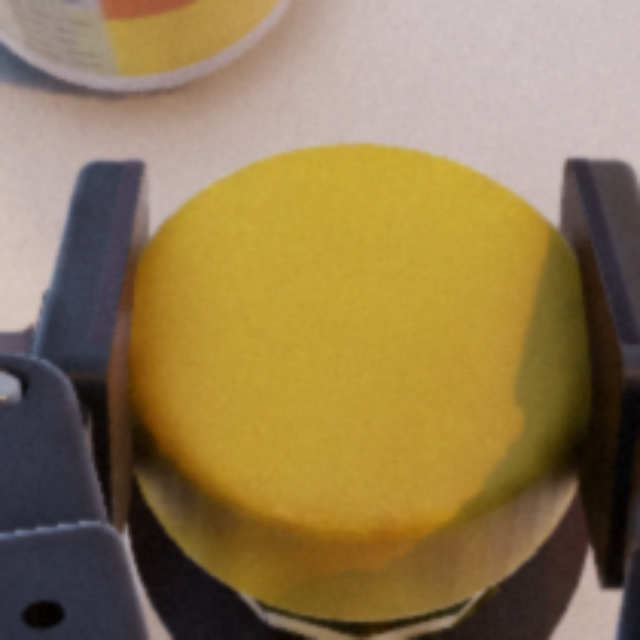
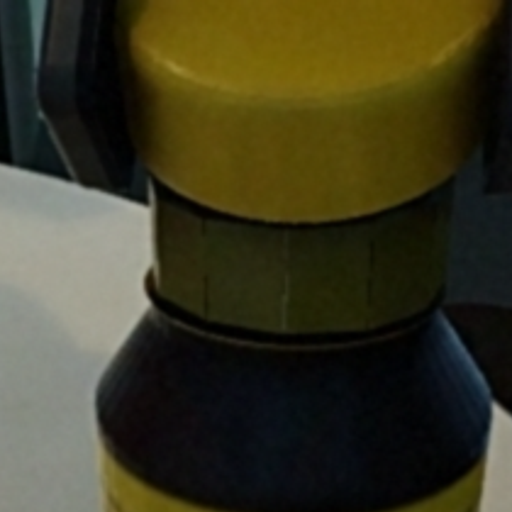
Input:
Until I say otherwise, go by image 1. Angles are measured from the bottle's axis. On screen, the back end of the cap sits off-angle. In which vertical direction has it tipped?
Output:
Up

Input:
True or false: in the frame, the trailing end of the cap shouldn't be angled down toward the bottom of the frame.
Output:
False

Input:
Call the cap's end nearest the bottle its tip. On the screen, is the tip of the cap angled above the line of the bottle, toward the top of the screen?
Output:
No

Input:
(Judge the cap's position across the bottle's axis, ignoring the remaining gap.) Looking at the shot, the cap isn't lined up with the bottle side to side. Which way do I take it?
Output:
Right

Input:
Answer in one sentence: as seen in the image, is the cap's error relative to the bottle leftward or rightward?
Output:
Its error is leftward.

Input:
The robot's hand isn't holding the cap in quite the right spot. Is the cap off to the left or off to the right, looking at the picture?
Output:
It's off to the left.
